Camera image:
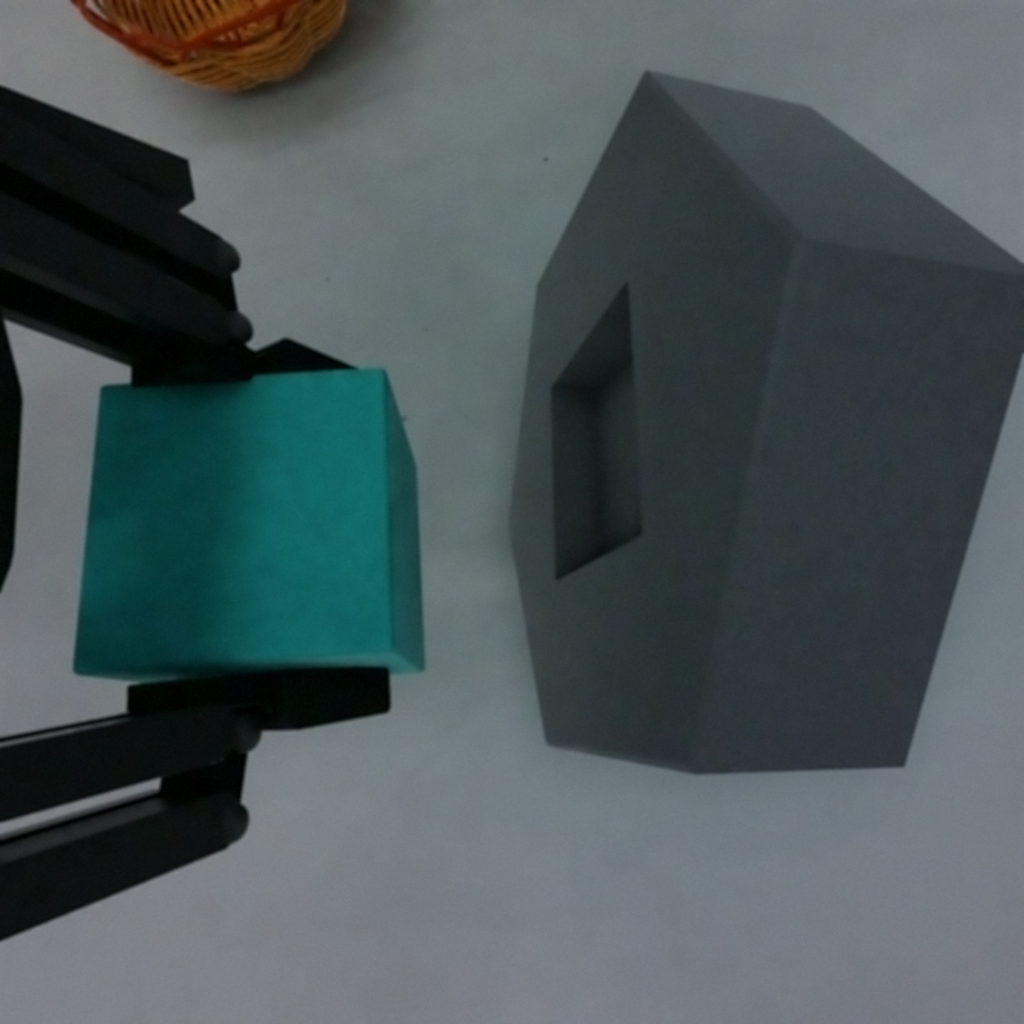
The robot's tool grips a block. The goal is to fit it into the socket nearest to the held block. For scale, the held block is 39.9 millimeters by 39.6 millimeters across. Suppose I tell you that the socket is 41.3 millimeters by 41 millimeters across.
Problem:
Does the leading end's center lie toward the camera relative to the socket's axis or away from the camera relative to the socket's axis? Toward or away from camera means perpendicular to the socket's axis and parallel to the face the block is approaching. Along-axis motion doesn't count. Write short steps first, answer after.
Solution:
Leading end at (408, 536), socket at (587, 446)
Gap along the axis ≈ 30.9 mm
Pushed straight in, it lands at (590, 545)
Its miss has a component of 9.5 px toward the camera
Scale that way ≈ 1.98 px/mm
Offset = 9.5 / 1.98 = 4.8 mm
So: toward

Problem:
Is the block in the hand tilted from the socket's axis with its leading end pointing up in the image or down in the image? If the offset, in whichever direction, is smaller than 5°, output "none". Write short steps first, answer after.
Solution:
Leading end at (408, 536)
30 mm back along its center line: (218, 550)
If it were straight, that would be at (207, 527)
The difference has a component of 26.2 px down in the image
At about 6.48 px/mm, that's 26.2 / 6.48 = 4.0 mm
Its tail end leans asin(4.0 / 30) = 8° that way, so its leading end points up in the image
So: up

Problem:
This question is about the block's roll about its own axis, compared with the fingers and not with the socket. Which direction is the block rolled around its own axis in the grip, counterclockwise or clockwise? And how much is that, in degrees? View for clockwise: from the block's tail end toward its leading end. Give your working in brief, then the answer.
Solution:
Across its leading end, its midline runs from (404, 422) to (413, 663)
Square in the fingers, that would run from (402, 418) to (414, 664)
So it's rolled about 5° counterclockwise
So: 5° counterclockwise

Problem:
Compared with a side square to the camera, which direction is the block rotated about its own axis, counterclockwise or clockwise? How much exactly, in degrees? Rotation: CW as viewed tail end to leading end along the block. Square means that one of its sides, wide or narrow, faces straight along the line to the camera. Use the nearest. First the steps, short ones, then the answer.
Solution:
Across its leading end, its midline runs from (404, 422) to (413, 663)
Square to the camera, that would run from (400, 413) to (416, 661)
So it's rolled about 15° counterclockwise
So: 15° counterclockwise

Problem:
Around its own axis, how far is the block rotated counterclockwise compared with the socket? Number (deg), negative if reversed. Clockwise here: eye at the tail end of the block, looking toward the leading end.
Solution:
2

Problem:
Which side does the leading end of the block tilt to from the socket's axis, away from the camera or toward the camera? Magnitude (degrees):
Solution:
11° toward

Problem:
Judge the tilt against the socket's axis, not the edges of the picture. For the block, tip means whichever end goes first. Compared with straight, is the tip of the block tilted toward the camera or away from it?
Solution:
The tip is tilted 11° toward the camera.

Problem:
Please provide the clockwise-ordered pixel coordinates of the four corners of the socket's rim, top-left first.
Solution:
(628, 278), (642, 534), (555, 581), (550, 387)

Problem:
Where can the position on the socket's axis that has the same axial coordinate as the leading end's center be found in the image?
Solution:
(412, 432)
